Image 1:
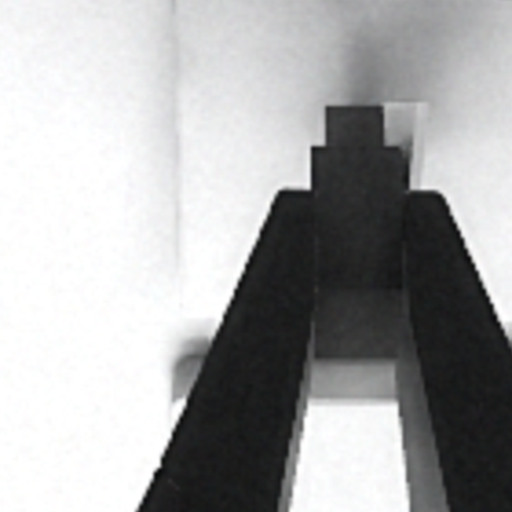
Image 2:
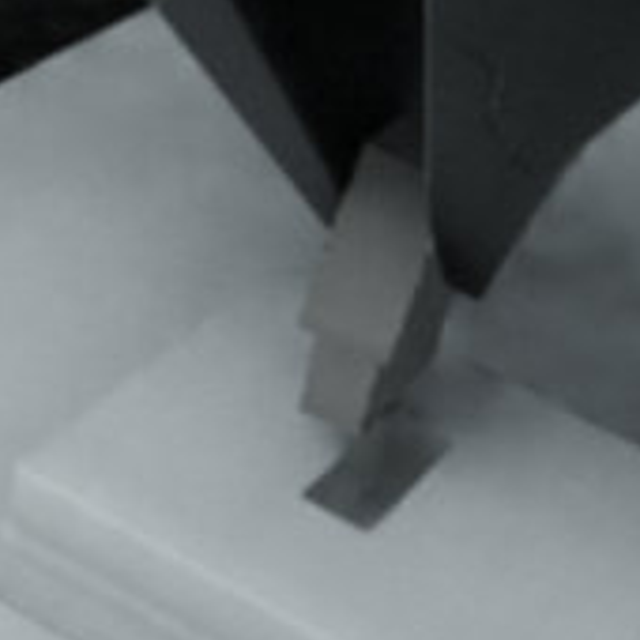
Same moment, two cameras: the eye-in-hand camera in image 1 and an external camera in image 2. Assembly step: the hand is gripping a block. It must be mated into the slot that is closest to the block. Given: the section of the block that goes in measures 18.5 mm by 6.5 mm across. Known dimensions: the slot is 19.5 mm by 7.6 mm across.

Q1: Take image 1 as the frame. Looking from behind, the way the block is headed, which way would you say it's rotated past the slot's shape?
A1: Counterclockwise.

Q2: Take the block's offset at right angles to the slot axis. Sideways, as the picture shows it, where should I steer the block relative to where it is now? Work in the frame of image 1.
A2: Further right

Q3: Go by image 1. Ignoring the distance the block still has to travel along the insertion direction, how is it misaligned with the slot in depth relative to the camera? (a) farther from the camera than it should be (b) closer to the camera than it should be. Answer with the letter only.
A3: b
